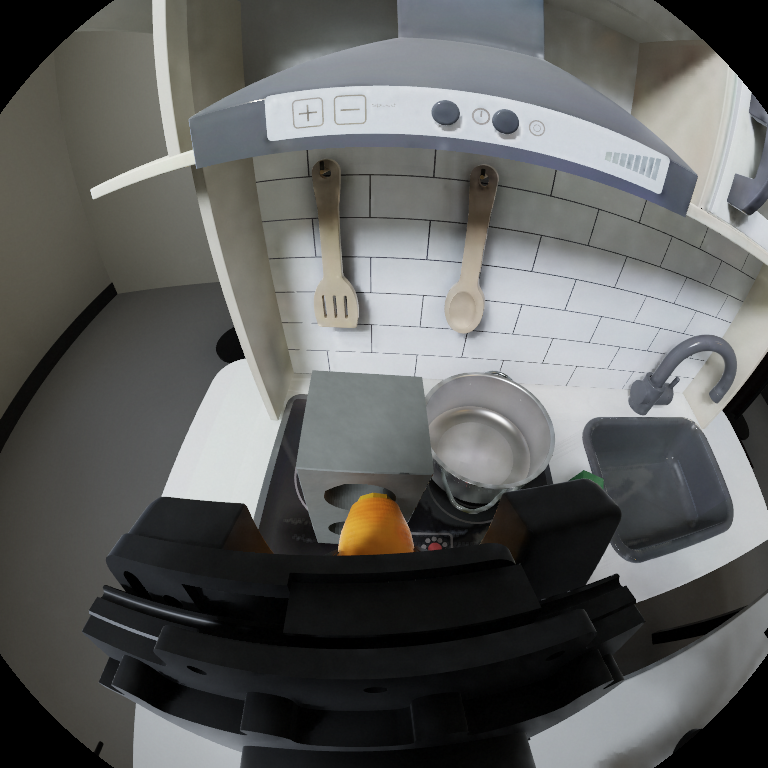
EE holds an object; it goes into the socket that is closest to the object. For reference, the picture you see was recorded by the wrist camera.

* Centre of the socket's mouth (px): (359, 498)
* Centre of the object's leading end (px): (374, 501)
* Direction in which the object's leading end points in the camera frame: [-0.04, -0.63, 0.78]
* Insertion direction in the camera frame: [-0.02, -0.73, 0.68]
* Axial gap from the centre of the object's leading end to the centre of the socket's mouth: 1.7 mm
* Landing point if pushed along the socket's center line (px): (374, 498)
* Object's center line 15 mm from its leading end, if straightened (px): (374, 528)

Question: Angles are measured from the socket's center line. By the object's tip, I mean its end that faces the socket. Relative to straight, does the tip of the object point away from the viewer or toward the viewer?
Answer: away

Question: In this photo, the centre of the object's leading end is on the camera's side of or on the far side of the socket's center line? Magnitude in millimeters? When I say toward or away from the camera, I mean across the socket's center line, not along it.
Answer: 0.7 mm to the camera's side

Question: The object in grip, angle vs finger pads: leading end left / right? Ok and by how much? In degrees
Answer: 1 degree right
